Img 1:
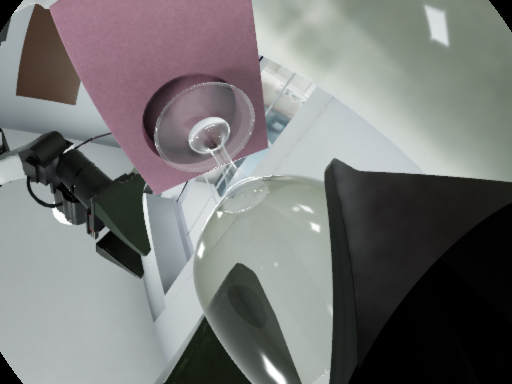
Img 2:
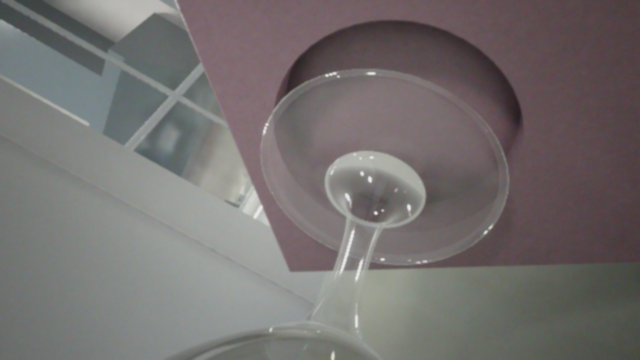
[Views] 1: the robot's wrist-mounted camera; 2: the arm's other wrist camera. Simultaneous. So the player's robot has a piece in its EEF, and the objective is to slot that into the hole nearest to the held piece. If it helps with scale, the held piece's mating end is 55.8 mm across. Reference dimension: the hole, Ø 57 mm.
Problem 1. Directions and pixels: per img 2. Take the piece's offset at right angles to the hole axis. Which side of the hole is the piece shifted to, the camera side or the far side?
The far side, 5.7 mm.
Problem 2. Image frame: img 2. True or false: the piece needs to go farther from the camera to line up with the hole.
False
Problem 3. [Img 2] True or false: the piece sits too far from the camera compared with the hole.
True
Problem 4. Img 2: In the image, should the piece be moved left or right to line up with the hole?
Right
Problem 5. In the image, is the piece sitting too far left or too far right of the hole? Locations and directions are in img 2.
Left
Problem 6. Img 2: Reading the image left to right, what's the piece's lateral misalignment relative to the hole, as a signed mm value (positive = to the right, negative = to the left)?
-1.0 mm
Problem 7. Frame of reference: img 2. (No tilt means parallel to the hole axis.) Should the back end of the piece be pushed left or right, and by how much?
Right, 2°
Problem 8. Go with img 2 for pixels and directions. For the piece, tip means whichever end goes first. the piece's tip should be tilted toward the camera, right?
no
